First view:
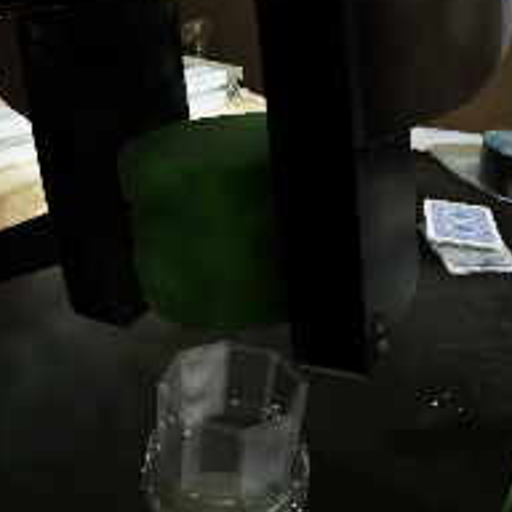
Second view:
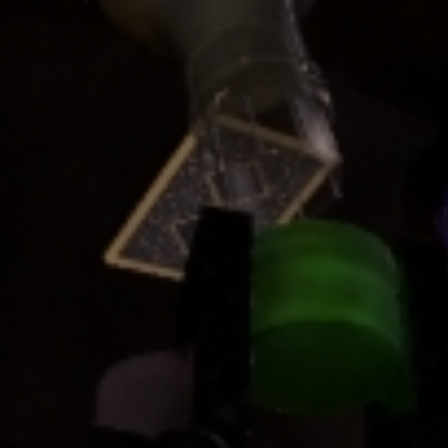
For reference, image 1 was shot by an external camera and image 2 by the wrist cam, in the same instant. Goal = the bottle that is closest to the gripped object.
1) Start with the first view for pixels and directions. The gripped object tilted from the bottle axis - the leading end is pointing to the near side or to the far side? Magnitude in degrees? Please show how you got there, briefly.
Leading end at x=246, y=276
10 mm back along its center line: x=237, y=198
If it were straight, that would be at x=254, y=199
The difference has a component of 1.2 px to the far side
At about 3.37 px/mm, that's 1.2 / 3.37 = 0.4 mm
Its rear end leans asin(0.4 / 10) = 2° that way, so its leading end points to the near side
Answer: near side, 2°
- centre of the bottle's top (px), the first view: x=234, y=384
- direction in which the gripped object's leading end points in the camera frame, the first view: [0.08, 0.98, 0.20]
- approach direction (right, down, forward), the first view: [-0.12, 0.96, 0.24]
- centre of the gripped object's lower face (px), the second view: x=311, y=273
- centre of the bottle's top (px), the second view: x=284, y=190
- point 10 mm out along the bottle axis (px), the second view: x=299, y=236
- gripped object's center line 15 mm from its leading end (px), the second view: x=315, y=357
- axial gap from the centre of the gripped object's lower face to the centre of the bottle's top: 17.4 mm
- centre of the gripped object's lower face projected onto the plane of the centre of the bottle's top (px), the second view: x=286, y=190
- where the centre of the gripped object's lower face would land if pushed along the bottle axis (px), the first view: x=235, y=385
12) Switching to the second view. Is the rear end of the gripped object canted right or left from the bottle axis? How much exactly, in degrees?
left, 11°
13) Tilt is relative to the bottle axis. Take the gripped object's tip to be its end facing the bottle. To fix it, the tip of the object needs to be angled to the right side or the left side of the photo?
It needs to be angled to the left side.
